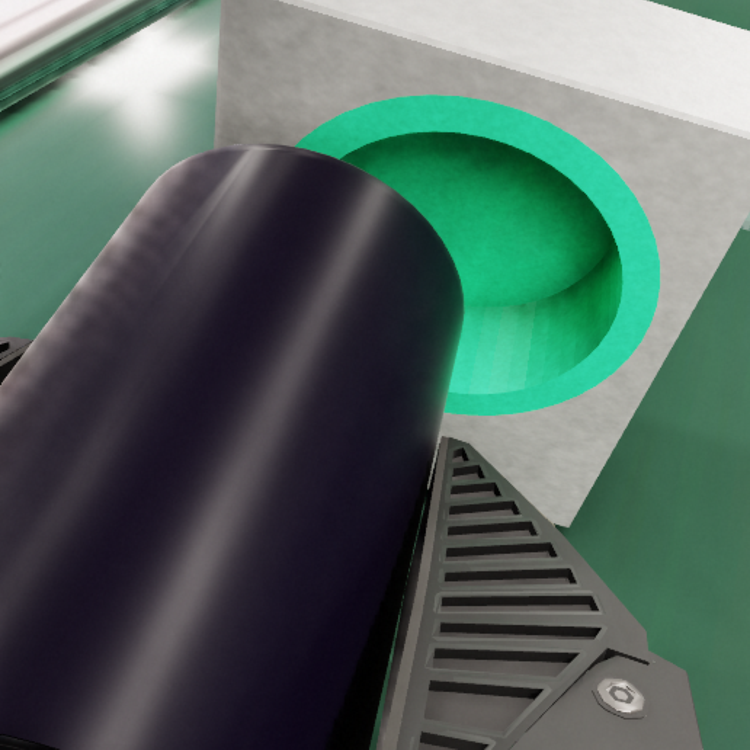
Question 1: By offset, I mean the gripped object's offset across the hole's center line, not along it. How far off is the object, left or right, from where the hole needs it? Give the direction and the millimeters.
26 mm left
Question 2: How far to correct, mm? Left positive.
-26 mm
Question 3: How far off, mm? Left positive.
26 mm
